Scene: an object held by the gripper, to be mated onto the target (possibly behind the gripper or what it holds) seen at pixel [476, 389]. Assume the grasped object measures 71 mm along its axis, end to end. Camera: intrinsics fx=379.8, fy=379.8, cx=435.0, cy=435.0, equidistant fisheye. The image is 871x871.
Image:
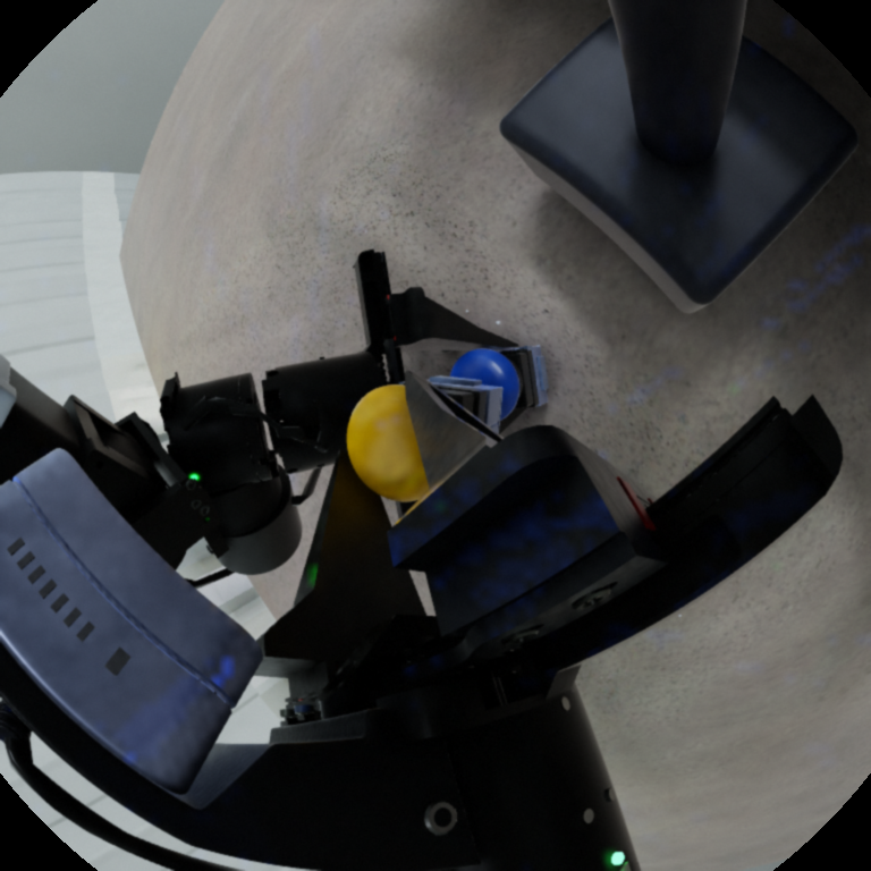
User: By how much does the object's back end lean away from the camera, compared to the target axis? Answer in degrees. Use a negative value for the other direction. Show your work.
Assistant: Leading end at (461, 419)
50 mm back along its center line: (412, 439)
If it were straight, that would be at (401, 446)
The difference has a component of 12.2 px towards the camera
At about 2.08 px/mm, that's 12.2 / 2.08 = 5.9 mm
Its back end leans asin(5.9 / 50) = 7° that way, so its leading end points away from the camera
Final answer: -7
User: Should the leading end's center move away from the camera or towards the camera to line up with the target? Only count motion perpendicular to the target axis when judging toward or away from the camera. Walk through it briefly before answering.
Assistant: Leading end at (461, 419), target at (476, 389)
Gap along the axis ≈ 15.7 mm
Pushed straight on, it lands at (475, 413)
Its miss has a component of 9.0 px away from the camera
Scale that way ≈ 1.71 px/mm
Offset = 9.0 / 1.71 = 5.3 mm
Final answer: Towards
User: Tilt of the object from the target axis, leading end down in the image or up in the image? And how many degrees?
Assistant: Down, 1°
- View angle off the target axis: 26°
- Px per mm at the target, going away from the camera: 1.7
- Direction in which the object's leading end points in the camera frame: [0.43, -0.18, 0.89]
